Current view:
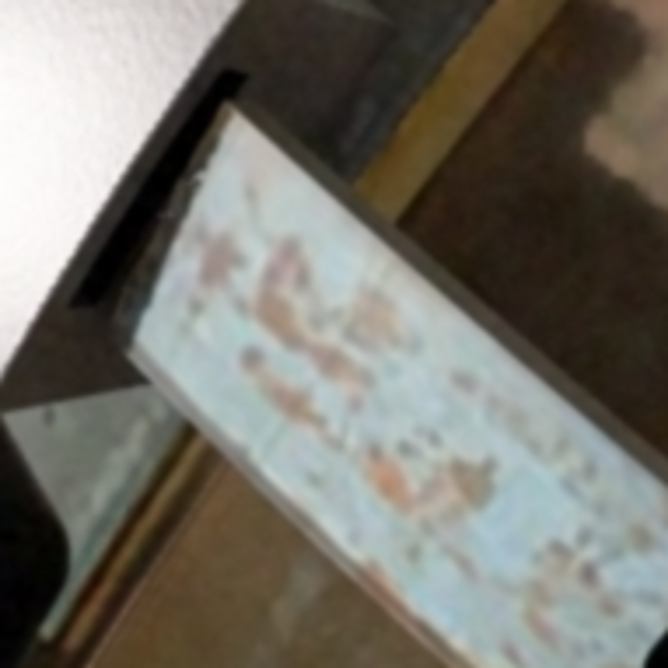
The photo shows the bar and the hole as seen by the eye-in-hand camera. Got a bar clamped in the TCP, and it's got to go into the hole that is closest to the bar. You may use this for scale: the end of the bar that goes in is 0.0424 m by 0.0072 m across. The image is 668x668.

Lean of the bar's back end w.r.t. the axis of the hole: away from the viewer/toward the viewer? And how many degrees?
Toward, 4 degrees
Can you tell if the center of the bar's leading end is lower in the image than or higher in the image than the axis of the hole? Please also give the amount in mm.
Lower, 0.7 mm
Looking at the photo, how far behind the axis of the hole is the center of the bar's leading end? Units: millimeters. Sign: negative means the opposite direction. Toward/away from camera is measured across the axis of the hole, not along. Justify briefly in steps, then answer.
Leading end at [170, 215], hole at [153, 192]
Gap along the axis ≈ 2.7 mm
Pushed straight in, it lands at [158, 204]
Its miss has a component of 11.7 px away from the viewer
Scale that way ≈ 2.96 px/mm
Offset = 11.7 / 2.96 = 4.0 mm
Answer: 4.0
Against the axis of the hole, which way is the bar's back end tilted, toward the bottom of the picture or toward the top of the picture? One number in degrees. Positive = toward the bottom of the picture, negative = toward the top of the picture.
0
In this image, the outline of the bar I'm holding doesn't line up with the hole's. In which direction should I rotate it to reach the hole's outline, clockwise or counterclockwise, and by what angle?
Clockwise, 9°.
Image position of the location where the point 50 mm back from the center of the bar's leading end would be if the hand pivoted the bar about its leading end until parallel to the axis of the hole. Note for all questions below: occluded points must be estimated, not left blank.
[408, 443]
